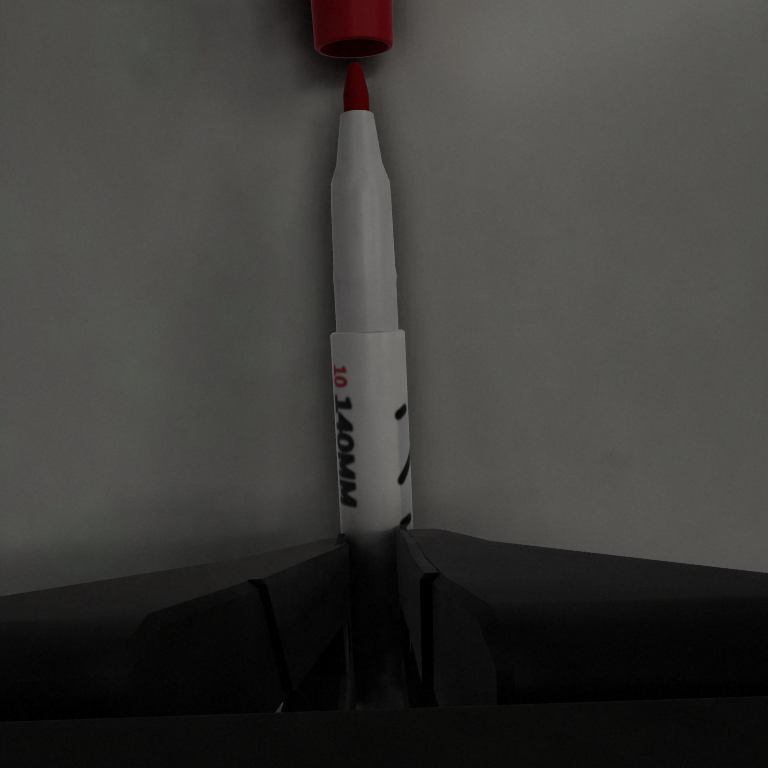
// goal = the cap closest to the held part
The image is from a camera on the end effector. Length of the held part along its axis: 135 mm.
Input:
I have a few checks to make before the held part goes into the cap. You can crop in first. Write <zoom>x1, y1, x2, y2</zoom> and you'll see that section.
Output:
<zoom>180, 0, 500, 320</zoom>
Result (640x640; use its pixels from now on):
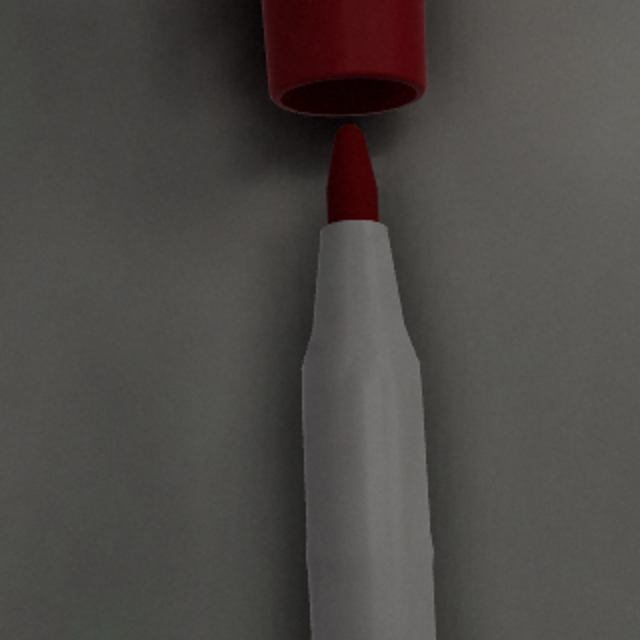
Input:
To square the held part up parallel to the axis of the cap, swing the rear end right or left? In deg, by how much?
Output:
0°
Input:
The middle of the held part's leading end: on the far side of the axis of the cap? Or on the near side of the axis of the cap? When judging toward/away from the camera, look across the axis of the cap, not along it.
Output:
Near side
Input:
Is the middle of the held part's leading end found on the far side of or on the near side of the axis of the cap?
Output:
Near side
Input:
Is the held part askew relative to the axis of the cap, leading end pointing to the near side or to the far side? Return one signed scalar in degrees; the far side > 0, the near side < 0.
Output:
7
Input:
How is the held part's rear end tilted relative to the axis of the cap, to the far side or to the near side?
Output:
Near side
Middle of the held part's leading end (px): (348, 124)
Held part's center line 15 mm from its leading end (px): (360, 359)
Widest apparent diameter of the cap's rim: 135 px
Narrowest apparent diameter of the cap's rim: 36 px
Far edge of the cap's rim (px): (349, 114)
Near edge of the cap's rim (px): (347, 78)
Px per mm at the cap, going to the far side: 3.8
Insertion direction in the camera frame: [-0.05, -0.98, -0.22]
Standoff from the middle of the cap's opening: 3 mm
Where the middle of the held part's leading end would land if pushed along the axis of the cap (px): (345, 74)
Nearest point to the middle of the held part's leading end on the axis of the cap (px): (351, 144)
